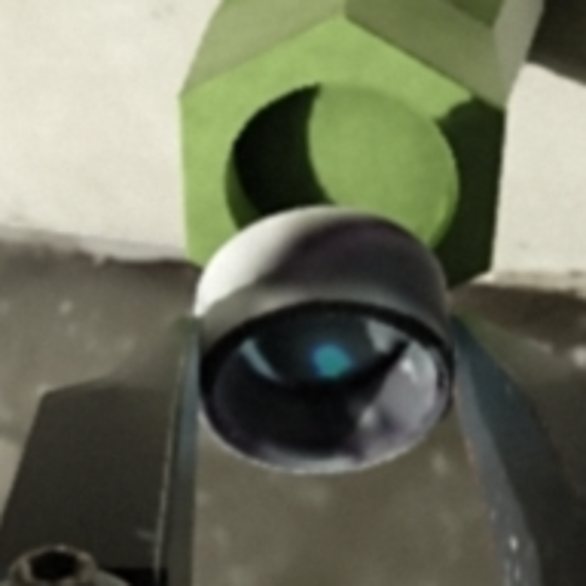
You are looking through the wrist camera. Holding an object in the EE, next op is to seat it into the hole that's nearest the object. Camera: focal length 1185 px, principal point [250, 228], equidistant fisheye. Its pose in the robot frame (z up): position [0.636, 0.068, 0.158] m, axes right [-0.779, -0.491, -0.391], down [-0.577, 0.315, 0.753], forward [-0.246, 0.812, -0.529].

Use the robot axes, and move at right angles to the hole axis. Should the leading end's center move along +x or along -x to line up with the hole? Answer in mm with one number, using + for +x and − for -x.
2.2
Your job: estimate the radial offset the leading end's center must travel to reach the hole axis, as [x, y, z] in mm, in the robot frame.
[2.2, -4.2, -2.3]
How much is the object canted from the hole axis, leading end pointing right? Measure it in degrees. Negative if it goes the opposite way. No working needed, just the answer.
-8
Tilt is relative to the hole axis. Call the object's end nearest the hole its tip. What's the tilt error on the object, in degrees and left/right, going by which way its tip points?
8° left
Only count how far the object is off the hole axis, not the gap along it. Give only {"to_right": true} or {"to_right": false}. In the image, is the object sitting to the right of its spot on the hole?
{"to_right": false}
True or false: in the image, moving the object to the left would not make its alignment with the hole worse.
False
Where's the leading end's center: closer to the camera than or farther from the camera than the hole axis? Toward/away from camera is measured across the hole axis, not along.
farther
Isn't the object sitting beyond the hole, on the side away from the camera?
Yes
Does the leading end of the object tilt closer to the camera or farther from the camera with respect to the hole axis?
closer
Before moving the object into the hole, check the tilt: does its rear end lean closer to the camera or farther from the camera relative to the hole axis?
farther
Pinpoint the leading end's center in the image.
[321, 296]
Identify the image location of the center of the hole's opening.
[340, 189]
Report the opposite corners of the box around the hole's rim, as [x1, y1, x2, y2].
[224, 82, 457, 286]
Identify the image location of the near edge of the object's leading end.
[334, 202]
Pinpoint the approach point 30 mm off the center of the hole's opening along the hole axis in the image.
[327, 323]
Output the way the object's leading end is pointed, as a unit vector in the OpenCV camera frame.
[-0.01, -0.67, 0.74]
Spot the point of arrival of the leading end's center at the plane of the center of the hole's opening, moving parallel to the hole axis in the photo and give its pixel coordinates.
[329, 222]
